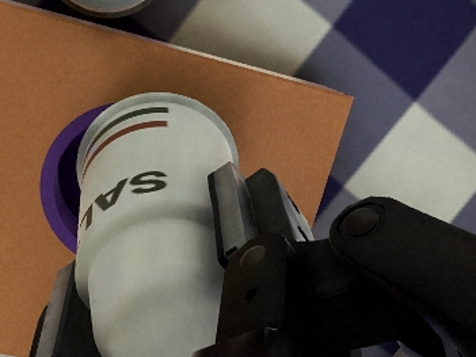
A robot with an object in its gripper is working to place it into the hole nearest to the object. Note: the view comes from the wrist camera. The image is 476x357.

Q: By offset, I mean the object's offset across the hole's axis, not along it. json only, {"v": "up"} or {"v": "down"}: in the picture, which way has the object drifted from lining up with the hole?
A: {"v": "up"}

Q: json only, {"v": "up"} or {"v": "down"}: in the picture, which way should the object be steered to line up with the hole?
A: {"v": "down"}

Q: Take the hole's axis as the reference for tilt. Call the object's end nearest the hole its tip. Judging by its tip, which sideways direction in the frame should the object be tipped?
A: Left

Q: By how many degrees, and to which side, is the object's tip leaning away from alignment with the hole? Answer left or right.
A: 3 degrees, right

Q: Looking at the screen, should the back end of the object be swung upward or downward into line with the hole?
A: upward

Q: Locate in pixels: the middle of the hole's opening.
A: [128, 188]

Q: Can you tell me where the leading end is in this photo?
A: [158, 165]

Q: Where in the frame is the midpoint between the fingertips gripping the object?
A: [166, 239]

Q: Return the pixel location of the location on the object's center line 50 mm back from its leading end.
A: [164, 273]

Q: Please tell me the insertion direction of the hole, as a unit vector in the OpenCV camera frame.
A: [-0.12, -0.24, 0.96]

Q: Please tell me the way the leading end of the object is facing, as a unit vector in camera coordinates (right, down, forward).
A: [-0.07, -0.49, 0.87]

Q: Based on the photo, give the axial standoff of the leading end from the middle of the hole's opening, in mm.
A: 20.7 mm

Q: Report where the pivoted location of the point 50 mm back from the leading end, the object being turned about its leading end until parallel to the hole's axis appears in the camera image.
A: [176, 219]

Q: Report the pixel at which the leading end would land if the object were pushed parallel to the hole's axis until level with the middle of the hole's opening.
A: [152, 149]
